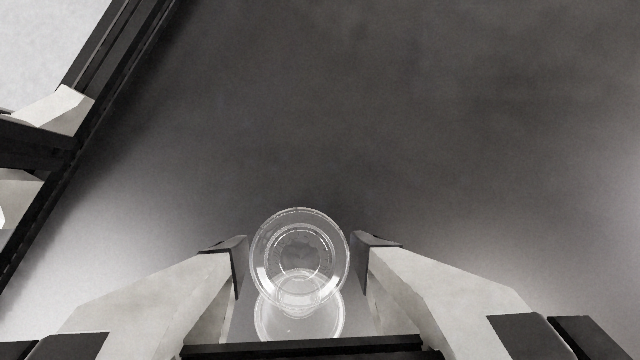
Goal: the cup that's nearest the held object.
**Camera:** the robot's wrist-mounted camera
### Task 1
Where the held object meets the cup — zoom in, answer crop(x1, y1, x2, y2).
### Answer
crop(180, 40, 500, 360)
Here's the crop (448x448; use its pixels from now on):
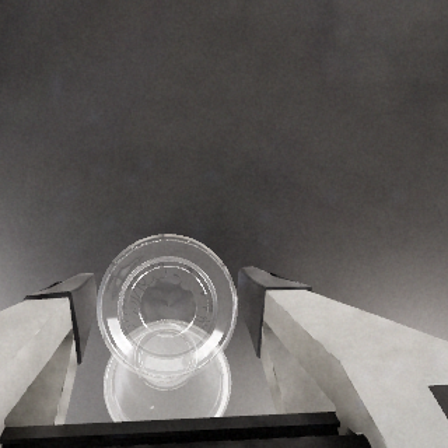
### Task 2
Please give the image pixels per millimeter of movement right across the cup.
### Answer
2.9
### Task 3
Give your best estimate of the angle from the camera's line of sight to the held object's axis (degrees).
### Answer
2
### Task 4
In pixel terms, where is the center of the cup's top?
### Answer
(168, 385)
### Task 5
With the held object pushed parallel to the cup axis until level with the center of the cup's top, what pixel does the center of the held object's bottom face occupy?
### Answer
(167, 303)
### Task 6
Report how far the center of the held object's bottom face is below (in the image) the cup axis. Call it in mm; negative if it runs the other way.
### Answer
-28
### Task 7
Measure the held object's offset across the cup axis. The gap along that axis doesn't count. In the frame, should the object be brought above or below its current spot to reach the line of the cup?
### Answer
Below
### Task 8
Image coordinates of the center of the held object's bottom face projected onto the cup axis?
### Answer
(168, 389)
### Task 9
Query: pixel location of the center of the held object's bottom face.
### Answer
(167, 305)
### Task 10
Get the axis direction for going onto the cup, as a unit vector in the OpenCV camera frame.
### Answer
[-0.08, 0.04, 1.00]
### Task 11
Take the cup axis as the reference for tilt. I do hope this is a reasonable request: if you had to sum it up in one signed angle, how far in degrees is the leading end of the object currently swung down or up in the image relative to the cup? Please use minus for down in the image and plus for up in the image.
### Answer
-8°
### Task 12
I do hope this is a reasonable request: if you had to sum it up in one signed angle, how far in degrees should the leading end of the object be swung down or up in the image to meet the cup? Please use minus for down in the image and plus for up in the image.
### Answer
+8°
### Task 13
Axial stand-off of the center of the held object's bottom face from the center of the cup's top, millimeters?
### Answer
4 mm
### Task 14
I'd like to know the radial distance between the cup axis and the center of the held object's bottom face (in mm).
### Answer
28
